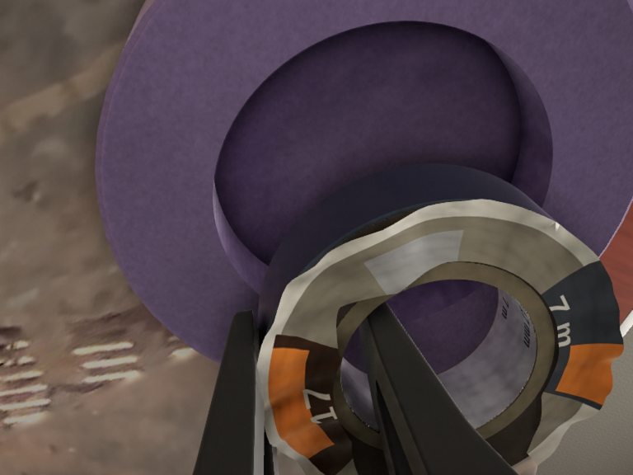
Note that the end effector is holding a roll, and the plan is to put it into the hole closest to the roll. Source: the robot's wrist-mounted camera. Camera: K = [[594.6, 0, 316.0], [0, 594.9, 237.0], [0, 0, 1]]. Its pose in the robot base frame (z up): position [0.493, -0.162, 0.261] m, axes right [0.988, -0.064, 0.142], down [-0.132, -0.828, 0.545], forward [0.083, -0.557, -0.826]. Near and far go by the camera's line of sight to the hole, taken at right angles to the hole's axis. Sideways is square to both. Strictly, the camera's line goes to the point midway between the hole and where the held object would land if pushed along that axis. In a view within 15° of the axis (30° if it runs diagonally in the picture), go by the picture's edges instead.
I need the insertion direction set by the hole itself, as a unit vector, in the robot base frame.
[0.00, 0.00, -1.00]

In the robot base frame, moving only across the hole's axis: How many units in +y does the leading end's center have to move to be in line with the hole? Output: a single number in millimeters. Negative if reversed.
+22.8

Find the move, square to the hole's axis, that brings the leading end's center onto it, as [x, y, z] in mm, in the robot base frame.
[-4.0, 22.8, 0.0]

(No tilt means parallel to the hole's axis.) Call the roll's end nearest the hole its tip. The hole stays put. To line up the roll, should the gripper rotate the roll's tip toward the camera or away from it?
Rotate the tip 8° toward the camera.

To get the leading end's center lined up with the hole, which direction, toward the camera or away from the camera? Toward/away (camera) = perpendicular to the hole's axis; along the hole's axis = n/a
Toward

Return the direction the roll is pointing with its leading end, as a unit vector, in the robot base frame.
[0.03, -0.14, -0.99]
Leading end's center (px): [413, 310]
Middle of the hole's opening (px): [386, 198]
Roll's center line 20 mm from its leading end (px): [443, 375]
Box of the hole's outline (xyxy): [214, 21, 552, 327]
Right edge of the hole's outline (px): [549, 124]
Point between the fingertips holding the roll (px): [307, 316]
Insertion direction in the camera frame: [-0.14, -0.55, 0.83]
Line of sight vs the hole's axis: 33°
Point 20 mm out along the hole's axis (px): [417, 261]
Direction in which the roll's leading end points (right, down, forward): [-0.11, -0.43, 0.90]
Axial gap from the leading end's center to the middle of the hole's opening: 5.9 mm
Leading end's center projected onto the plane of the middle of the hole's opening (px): [405, 292]
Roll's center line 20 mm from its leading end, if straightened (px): [446, 387]
